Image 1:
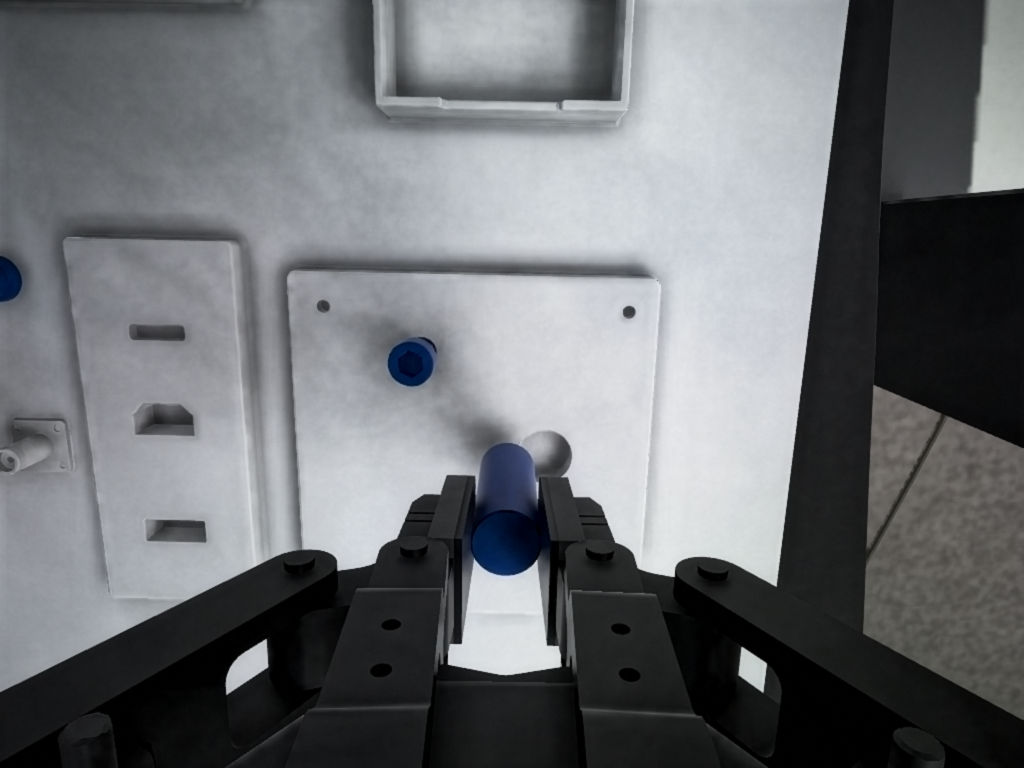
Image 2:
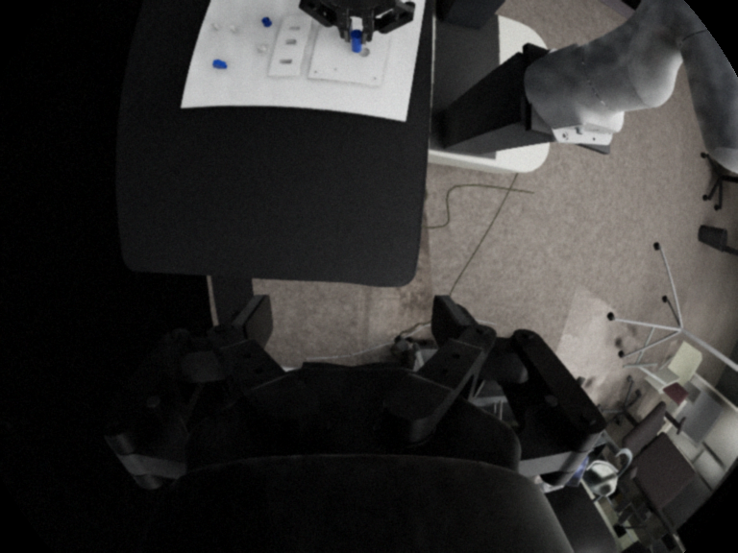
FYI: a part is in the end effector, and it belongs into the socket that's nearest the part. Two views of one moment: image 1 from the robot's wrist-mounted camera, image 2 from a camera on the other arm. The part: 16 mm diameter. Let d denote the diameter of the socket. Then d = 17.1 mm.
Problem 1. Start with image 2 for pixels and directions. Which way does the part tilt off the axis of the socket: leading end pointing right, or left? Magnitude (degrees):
1° left
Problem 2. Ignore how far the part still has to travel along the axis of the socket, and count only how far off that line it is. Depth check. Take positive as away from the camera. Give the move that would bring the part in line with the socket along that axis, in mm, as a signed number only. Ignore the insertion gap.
-1
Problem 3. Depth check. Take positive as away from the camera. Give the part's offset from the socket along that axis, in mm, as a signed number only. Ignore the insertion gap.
+1
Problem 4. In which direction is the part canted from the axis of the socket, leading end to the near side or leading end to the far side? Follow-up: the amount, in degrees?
0°
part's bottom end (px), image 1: (507, 468)
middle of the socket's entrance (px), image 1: (543, 456)
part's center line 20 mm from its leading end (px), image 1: (506, 494)
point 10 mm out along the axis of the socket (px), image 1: (545, 467)
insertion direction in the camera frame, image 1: [0.01, -0.22, 0.97]
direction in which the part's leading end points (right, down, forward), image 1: [0.00, -0.22, 0.98]
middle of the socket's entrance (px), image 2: (364, 51)
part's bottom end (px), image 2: (356, 48)
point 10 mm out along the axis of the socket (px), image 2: (364, 49)
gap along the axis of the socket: 10 mm
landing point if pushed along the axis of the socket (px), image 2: (356, 51)
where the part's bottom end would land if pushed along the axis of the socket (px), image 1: (507, 457)
